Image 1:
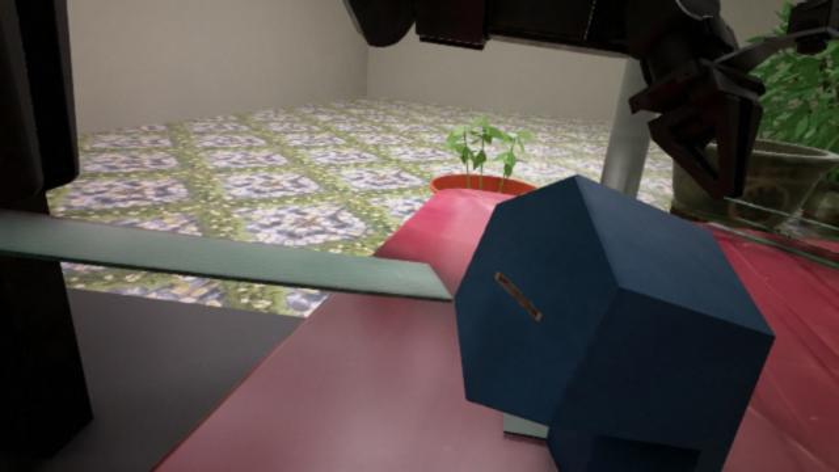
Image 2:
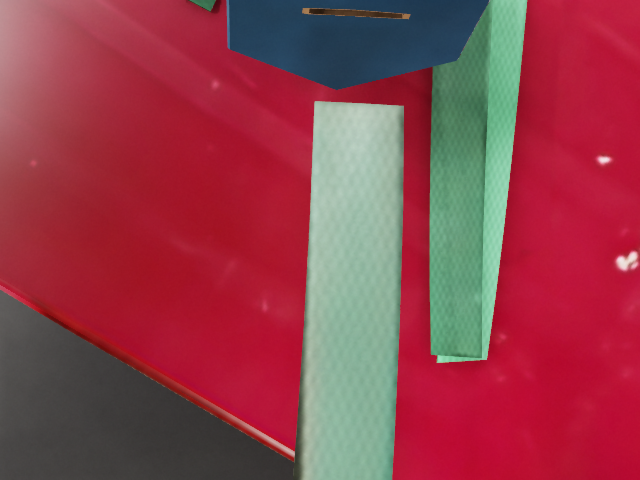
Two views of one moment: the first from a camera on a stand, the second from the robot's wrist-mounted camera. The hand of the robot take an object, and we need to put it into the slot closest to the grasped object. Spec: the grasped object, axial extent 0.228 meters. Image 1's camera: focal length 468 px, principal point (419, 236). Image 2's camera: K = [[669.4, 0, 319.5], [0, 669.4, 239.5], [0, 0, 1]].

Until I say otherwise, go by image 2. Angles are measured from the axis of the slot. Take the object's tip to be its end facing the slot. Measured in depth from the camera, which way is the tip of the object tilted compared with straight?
Toward the camera

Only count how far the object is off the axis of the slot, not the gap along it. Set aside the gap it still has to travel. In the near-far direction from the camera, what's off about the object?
It's too far from the camera.

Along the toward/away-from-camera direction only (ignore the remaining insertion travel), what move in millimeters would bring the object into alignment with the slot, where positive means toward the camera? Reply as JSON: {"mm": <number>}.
{"mm": 2}

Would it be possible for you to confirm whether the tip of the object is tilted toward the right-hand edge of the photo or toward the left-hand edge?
It is tilted toward the right-hand edge.

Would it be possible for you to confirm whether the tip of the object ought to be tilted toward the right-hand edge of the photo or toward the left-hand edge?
It ought to be tilted toward the left-hand edge.
